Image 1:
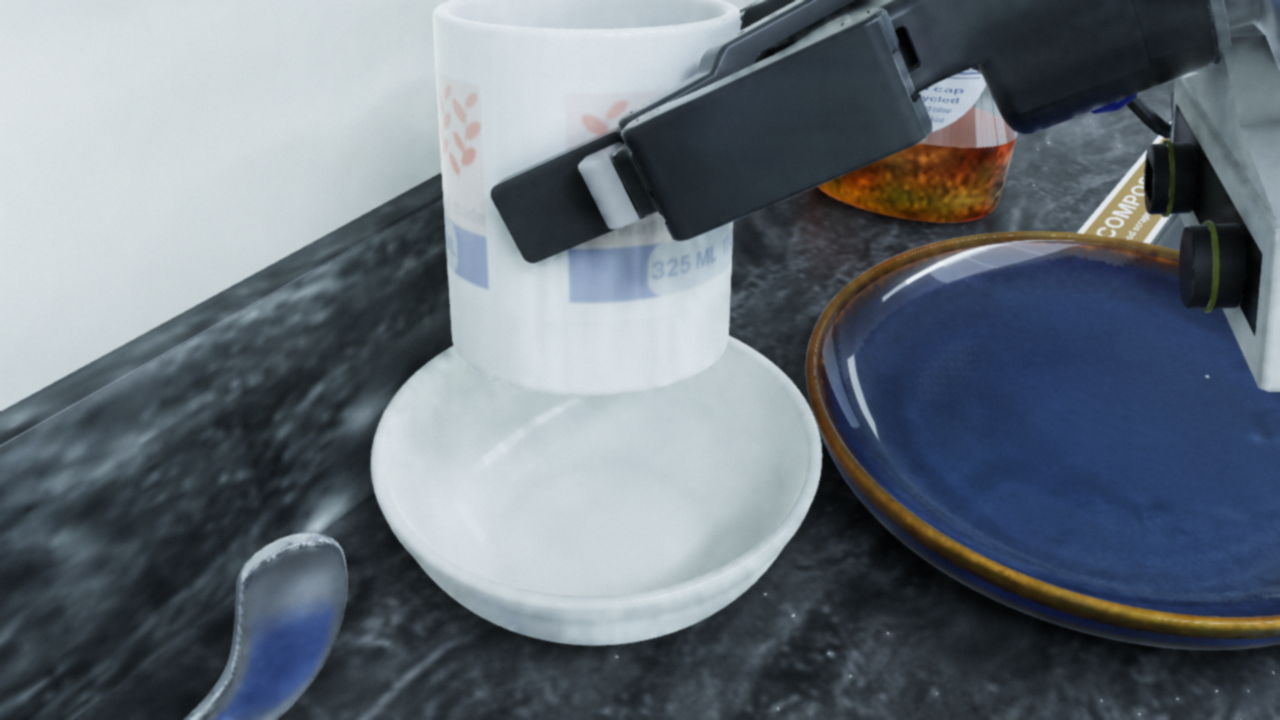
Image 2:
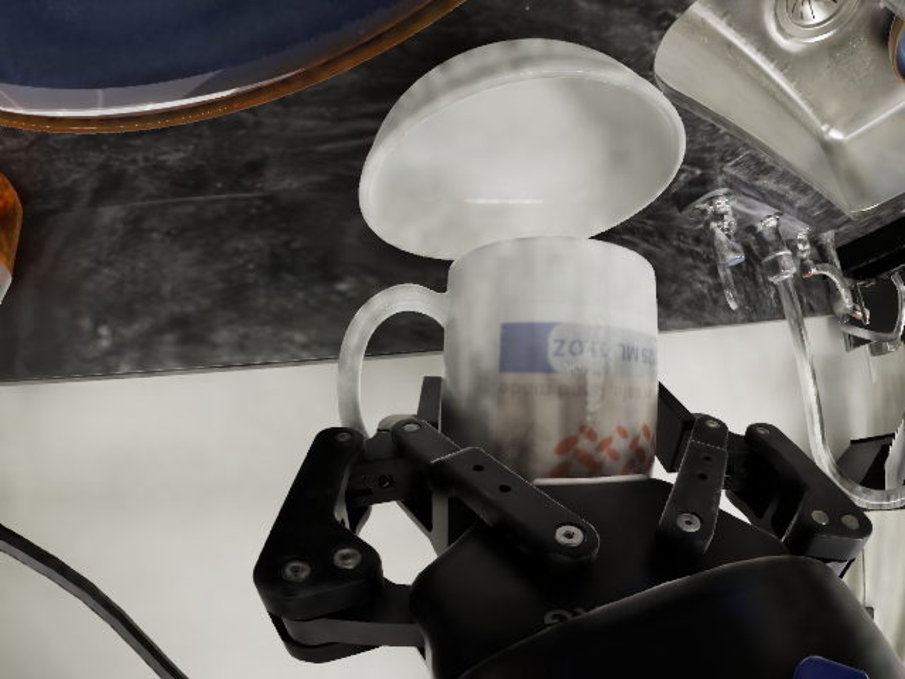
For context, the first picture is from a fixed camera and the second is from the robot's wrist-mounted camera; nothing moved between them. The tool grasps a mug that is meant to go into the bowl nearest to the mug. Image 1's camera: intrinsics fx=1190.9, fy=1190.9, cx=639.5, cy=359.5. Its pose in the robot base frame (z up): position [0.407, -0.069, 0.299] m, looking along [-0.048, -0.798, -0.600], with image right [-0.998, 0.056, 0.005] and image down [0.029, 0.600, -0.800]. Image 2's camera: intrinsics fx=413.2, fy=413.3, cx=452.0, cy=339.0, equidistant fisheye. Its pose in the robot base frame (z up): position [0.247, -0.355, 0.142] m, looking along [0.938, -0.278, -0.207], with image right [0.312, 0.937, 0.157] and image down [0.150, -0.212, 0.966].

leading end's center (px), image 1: (591, 338)
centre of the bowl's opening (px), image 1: (596, 434)
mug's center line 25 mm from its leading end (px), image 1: (590, 259)
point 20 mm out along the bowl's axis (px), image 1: (595, 384)
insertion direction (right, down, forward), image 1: [-0.01, 0.80, 0.60]
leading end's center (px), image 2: (551, 275)
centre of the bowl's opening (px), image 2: (530, 194)
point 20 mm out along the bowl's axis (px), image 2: (541, 235)
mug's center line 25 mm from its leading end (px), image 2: (551, 337)
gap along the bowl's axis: 37 mm
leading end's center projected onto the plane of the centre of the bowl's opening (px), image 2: (530, 195)
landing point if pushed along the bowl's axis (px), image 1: (593, 434)

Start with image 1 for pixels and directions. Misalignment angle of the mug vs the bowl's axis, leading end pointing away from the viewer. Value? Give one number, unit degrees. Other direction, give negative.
-13

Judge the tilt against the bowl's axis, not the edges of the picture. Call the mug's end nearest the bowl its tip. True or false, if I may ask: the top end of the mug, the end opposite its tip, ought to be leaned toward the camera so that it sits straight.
True

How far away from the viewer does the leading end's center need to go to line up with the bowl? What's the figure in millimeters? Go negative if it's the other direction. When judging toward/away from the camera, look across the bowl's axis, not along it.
0

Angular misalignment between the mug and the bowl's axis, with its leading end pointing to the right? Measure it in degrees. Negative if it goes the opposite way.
-1
